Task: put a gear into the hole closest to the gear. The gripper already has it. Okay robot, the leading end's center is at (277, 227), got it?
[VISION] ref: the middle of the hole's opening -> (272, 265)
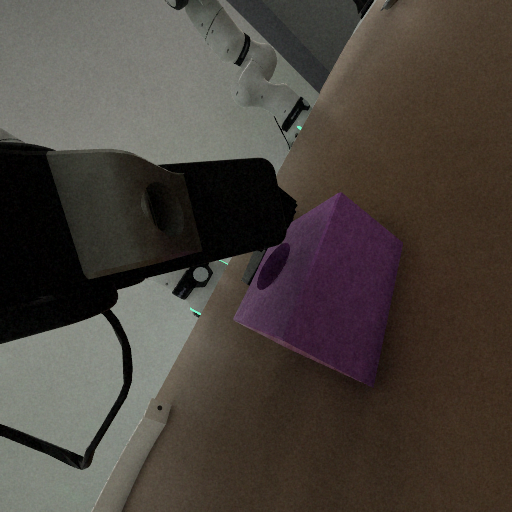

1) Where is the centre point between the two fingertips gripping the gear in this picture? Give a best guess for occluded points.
(259, 213)

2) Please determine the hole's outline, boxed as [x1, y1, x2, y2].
[257, 242, 289, 289]

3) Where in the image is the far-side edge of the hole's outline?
(266, 259)

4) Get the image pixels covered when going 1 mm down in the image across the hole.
2.5

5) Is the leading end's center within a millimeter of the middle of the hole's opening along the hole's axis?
No

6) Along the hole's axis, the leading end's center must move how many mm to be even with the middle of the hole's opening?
10.2 mm

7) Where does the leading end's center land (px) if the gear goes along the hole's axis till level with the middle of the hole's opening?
(301, 243)

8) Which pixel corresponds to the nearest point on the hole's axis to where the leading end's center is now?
(251, 252)

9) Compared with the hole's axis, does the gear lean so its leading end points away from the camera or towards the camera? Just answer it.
Away

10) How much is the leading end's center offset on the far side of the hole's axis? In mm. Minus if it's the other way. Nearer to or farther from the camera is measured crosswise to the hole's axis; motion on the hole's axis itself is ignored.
-12.2
